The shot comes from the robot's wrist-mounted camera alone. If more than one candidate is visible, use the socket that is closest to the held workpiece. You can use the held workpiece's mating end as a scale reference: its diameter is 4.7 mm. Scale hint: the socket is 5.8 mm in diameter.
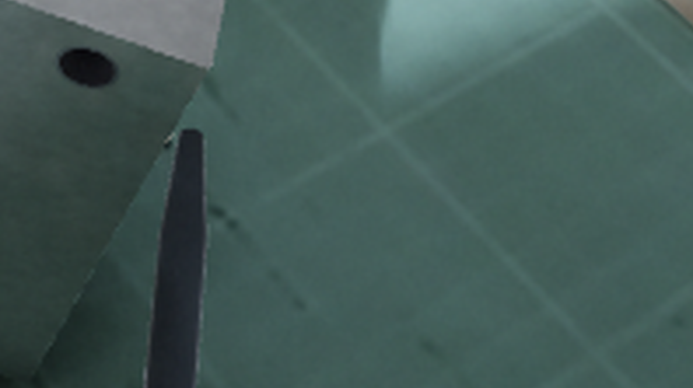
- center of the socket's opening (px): [87, 67]
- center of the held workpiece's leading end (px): [191, 136]
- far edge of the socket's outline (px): [84, 85]
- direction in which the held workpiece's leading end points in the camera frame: [0.06, -0.85, 0.52]
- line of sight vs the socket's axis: 51°
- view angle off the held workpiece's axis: 54°
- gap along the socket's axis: 8.2 mm
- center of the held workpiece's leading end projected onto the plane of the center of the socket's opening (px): [204, 72]
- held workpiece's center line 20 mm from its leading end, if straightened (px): [156, 308]
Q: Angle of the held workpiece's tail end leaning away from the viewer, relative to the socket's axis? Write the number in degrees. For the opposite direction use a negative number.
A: 1
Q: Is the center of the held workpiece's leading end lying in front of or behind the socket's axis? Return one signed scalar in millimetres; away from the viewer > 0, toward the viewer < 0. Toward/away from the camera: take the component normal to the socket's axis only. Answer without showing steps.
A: -3.6
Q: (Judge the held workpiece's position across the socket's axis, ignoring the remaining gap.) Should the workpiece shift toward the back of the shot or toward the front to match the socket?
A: Toward the back
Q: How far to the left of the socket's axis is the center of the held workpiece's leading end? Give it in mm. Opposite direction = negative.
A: -11.7
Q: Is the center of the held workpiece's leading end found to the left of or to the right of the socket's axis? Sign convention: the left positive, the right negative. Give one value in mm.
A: -11.7
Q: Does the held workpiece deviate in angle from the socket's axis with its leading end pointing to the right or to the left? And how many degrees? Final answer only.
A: left, 5°
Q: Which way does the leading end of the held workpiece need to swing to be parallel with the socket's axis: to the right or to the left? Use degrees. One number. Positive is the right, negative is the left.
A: 5
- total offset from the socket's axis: 12.2 mm
